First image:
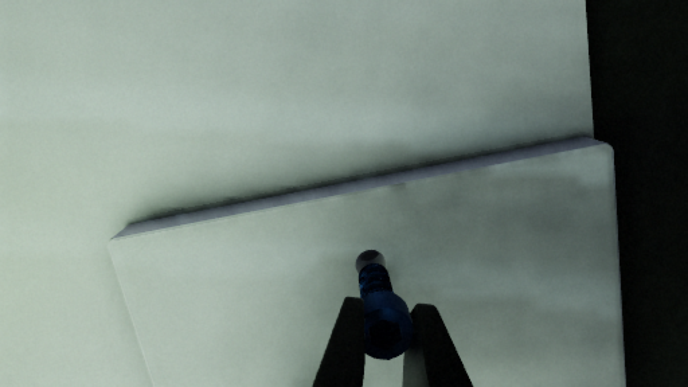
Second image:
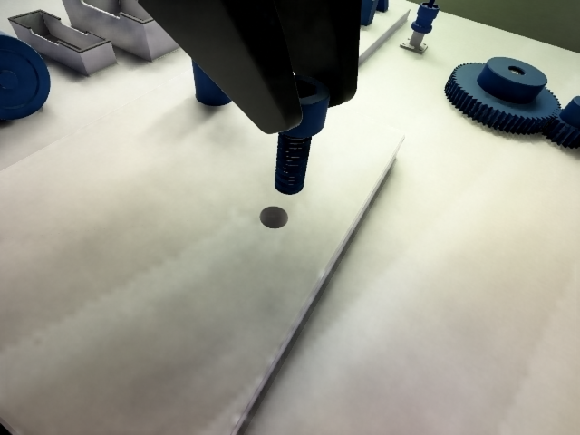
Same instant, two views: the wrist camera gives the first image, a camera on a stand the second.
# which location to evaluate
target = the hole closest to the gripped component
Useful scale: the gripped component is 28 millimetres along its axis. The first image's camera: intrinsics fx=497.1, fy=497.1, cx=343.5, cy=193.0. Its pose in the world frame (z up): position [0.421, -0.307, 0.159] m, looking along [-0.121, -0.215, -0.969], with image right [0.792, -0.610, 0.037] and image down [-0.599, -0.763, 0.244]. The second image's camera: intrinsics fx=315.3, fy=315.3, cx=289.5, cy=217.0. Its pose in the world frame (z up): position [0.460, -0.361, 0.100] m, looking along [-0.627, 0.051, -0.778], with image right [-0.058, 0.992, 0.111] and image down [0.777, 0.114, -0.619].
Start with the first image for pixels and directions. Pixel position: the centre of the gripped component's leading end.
(373, 276)
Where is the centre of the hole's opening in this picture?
(370, 264)
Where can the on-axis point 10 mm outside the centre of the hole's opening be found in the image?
(374, 277)
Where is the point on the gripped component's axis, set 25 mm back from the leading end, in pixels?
(383, 326)
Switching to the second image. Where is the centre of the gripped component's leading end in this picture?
(289, 185)
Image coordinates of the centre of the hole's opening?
(273, 217)
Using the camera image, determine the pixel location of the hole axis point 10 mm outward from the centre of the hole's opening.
(276, 196)
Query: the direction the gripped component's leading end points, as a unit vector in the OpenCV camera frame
[-0.09, 0.64, 0.76]
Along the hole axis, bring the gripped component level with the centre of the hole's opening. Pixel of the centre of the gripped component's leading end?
(283, 221)
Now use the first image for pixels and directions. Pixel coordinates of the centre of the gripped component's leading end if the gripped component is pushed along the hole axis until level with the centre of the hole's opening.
(368, 253)
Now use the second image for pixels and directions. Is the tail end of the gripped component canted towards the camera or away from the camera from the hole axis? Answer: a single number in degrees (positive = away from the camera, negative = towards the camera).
1
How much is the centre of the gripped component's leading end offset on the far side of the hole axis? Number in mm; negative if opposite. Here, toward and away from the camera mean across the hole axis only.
-1.3
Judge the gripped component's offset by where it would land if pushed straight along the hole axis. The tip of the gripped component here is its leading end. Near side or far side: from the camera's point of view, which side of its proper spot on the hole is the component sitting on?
Near side
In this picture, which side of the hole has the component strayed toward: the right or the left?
It has strayed toward the right.
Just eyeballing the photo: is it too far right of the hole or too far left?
It's too far right.
